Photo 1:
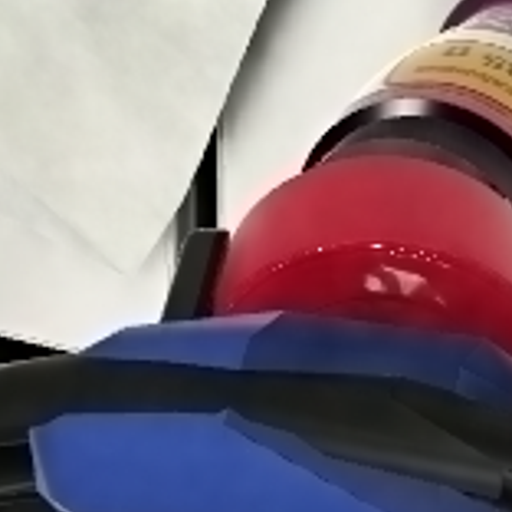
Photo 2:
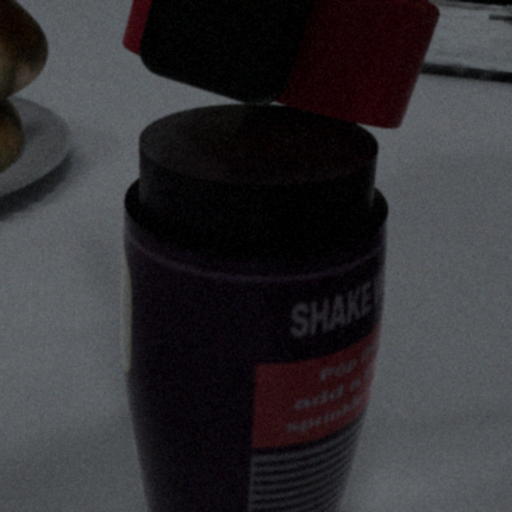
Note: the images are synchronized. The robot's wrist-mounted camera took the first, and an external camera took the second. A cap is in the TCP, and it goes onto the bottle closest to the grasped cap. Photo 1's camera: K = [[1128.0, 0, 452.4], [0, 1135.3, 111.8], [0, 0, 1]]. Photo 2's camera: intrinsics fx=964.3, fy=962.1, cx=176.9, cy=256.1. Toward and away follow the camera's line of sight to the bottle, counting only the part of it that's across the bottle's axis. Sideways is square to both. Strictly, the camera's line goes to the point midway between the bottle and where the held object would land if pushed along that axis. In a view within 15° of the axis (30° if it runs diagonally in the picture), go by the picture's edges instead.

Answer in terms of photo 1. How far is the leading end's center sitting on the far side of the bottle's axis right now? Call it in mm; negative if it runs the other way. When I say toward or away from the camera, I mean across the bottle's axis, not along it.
0.1
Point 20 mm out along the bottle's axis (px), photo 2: (262, 26)
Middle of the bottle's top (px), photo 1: (404, 261)
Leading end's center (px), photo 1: (385, 290)
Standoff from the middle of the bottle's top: 10.0 mm
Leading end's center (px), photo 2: (260, 84)
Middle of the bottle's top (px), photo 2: (257, 139)

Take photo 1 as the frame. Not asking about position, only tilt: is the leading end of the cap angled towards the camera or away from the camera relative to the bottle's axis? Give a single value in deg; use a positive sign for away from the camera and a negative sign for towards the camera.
-2

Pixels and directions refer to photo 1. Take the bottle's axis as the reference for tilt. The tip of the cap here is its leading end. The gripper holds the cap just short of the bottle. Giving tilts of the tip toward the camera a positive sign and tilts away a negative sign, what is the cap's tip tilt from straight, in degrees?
+2°
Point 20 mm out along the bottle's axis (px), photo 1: (364, 322)
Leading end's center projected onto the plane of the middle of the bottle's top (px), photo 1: (404, 261)
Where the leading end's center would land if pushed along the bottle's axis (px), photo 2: (258, 139)
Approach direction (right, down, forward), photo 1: [0.25, -0.32, 0.91]

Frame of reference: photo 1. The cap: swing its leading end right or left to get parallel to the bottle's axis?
Right

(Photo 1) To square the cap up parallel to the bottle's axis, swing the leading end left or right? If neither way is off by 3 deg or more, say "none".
Right
